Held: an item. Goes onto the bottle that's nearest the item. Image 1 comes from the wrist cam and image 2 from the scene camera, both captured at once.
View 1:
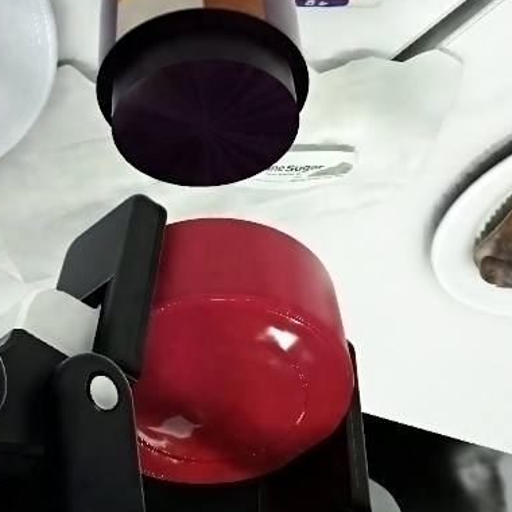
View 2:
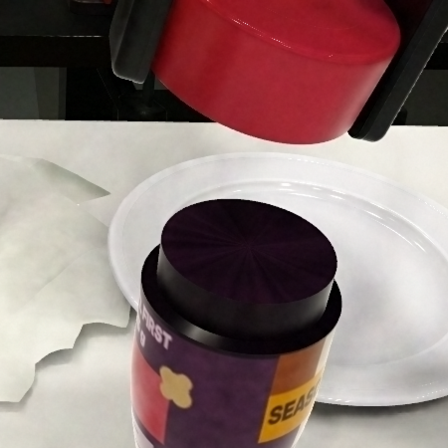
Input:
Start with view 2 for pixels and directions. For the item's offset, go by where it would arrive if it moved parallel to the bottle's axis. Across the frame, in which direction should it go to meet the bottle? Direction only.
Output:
right

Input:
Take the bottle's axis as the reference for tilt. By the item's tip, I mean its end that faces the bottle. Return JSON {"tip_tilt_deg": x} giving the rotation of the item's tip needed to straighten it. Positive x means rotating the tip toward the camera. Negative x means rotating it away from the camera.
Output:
{"tip_tilt_deg": 7.0}

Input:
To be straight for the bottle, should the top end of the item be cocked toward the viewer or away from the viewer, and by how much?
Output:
Away from the viewer, 7.0°

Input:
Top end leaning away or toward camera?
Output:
toward

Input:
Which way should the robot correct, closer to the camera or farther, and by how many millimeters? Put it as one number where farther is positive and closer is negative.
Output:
-5.9 mm

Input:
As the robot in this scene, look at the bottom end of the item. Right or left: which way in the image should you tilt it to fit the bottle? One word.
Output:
right
